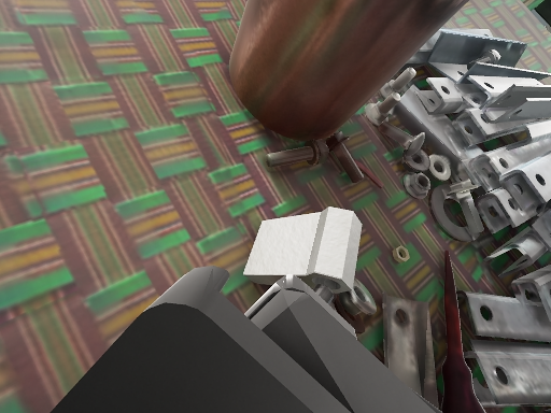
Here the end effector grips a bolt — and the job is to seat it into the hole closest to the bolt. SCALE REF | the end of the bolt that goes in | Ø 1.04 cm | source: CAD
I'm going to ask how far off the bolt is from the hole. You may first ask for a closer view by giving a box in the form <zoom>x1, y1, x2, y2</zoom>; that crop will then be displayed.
<zoom>300, 220, 410, 330</zoom>
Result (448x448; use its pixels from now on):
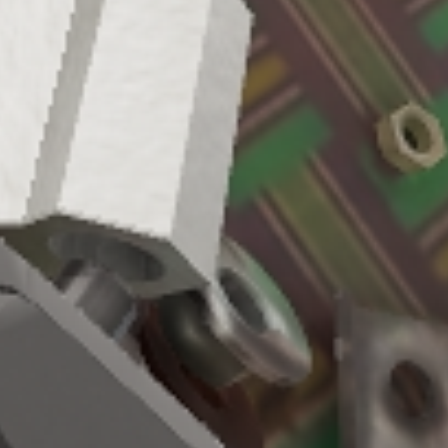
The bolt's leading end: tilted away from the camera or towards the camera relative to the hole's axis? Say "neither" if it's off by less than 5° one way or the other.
neither
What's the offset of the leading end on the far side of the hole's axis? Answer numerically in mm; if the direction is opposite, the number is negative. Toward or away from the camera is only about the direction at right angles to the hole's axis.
1.7
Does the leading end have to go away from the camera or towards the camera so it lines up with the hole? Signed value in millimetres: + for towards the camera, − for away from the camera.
1.7
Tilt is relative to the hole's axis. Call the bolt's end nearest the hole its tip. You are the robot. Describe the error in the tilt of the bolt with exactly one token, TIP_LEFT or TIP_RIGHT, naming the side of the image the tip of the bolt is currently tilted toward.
TIP_RIGHT
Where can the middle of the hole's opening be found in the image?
[105, 257]
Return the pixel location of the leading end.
[105, 280]
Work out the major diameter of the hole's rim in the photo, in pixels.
122
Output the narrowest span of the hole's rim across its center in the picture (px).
40
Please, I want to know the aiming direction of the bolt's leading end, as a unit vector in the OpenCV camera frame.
[0.61, -0.66, 0.43]
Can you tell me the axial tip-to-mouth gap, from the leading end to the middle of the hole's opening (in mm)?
2.2
